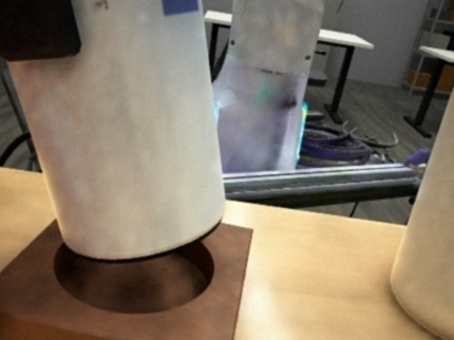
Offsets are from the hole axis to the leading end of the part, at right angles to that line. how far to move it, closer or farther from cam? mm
closer, 1.7 mm
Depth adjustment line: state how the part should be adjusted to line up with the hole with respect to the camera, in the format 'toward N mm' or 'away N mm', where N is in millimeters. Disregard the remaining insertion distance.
toward 1.7 mm
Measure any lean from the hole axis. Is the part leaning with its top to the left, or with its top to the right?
Top to the left
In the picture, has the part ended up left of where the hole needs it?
No
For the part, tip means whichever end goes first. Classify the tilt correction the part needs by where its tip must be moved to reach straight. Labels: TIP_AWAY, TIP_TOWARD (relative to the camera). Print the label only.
TIP_AWAY
